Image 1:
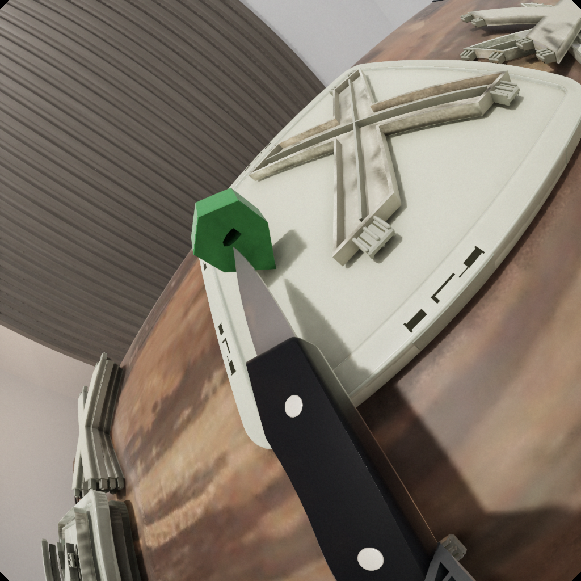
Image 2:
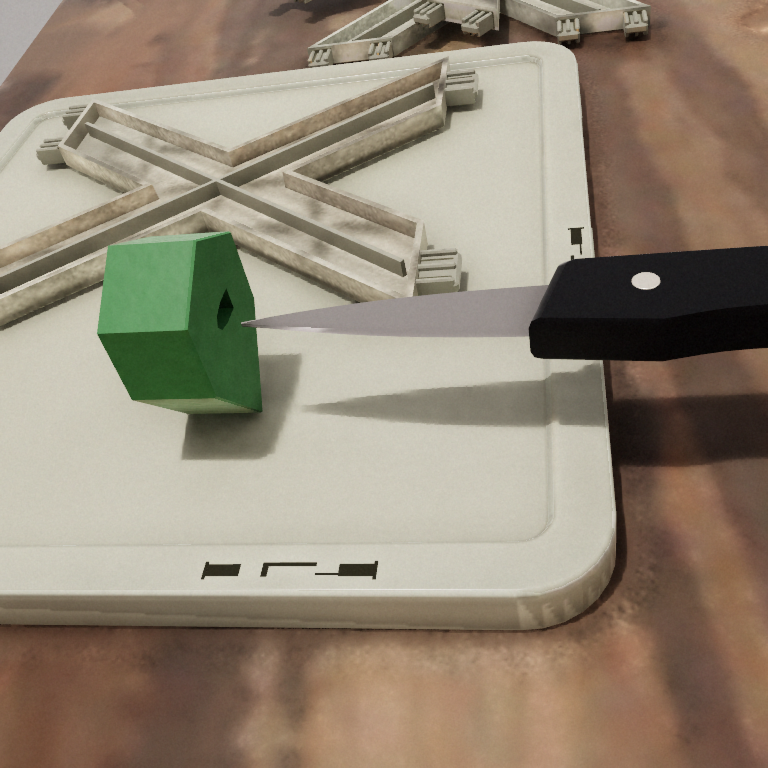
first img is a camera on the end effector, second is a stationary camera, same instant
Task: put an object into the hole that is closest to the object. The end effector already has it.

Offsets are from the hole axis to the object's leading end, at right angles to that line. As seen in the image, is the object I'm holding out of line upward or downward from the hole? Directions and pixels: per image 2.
downward

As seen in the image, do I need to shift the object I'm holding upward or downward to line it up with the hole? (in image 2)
upward

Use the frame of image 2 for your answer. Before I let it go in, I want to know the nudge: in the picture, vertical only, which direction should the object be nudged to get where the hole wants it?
Up
